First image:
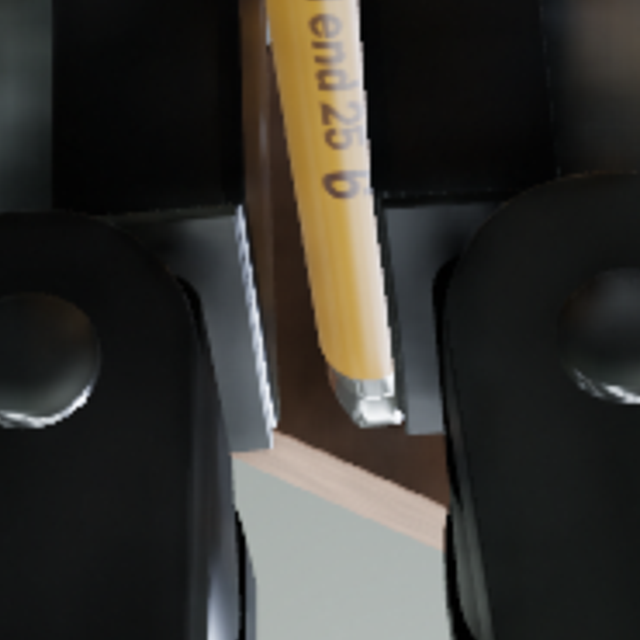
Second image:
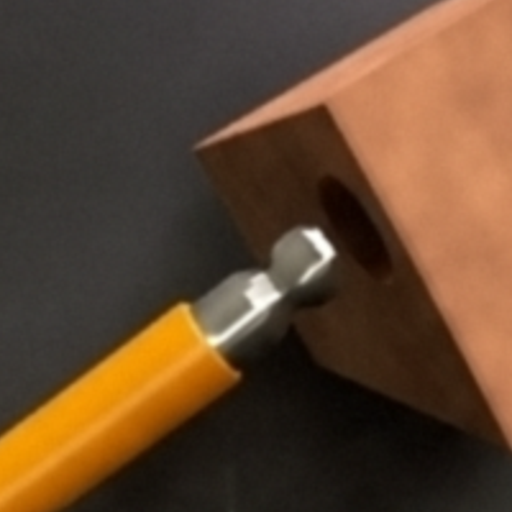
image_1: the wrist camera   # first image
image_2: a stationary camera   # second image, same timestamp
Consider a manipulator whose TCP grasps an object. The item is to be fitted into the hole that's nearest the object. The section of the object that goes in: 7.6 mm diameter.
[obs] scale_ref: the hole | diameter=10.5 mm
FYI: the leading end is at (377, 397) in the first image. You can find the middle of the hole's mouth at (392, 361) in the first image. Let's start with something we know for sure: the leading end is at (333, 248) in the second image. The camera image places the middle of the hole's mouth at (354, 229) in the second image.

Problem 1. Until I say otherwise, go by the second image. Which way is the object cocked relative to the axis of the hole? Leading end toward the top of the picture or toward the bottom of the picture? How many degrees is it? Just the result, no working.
Up, 5°
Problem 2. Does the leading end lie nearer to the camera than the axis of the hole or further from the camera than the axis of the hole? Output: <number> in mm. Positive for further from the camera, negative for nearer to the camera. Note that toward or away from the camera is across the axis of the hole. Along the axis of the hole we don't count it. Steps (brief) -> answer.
Leading end at (333, 248), hole at (354, 229)
Gap along the axis ≈ 3.3 mm
Pushed straight in, it lands at (368, 225)
Its miss has a component of 13.5 px nearer to the camera
Scale that way ≈ 3.72 px/mm
Offset = 13.5 / 3.72 = 3.6 mm
Answer: -3.6
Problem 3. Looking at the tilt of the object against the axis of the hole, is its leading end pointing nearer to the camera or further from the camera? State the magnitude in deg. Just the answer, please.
Nearer, 14°
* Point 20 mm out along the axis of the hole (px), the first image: (389, 316)
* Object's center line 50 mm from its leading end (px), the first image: (341, 69)
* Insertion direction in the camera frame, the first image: [-0.05, 0.21, 0.98]
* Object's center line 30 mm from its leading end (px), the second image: (31, 471)
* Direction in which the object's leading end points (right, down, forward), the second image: [0.79, -0.61, -0.09]
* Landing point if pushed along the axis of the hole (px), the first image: (377, 404)
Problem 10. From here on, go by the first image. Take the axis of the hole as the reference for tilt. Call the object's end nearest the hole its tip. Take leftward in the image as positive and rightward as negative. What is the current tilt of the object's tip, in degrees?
-2°
